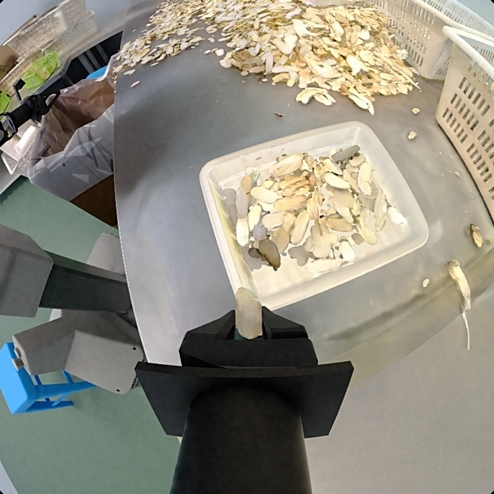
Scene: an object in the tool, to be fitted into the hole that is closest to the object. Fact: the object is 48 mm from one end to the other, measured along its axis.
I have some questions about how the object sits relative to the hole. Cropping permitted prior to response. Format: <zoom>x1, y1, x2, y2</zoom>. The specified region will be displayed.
<zoom>220, 270, 320, 370</zoom>
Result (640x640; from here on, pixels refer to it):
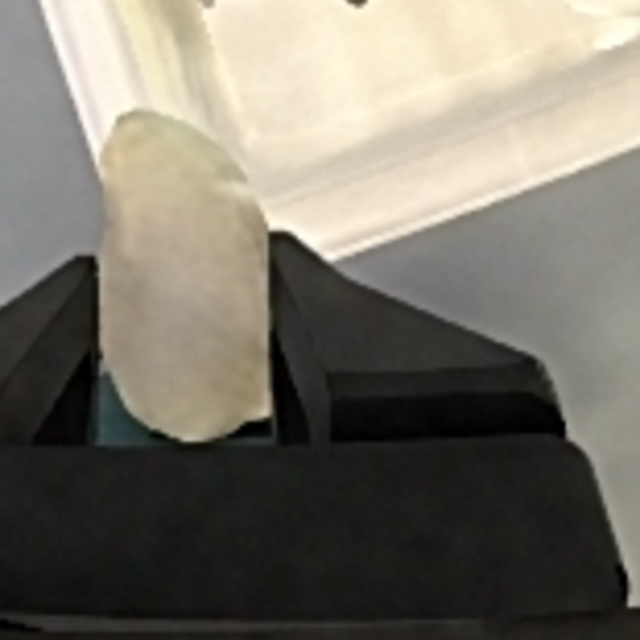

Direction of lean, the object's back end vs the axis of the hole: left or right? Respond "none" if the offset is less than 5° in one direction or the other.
none

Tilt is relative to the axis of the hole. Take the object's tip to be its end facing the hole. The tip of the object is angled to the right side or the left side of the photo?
It is angled to the left side.

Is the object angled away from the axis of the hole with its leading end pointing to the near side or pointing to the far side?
Near side

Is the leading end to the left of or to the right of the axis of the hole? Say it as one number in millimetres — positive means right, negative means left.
-5.4

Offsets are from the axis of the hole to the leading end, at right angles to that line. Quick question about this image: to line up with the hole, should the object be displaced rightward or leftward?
It should be displaced rightward.

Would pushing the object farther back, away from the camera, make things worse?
No
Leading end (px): x=207, y=440
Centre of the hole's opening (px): x=245, y=428
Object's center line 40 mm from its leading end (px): x=165, y=167
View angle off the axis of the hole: 55°
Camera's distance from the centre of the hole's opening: 21.7 cm
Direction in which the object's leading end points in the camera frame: [0.14, 0.99, 0.08]
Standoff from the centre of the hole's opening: 0.9 mm
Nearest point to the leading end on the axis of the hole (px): x=244, y=423
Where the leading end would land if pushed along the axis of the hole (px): x=208, y=445
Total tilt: 9°
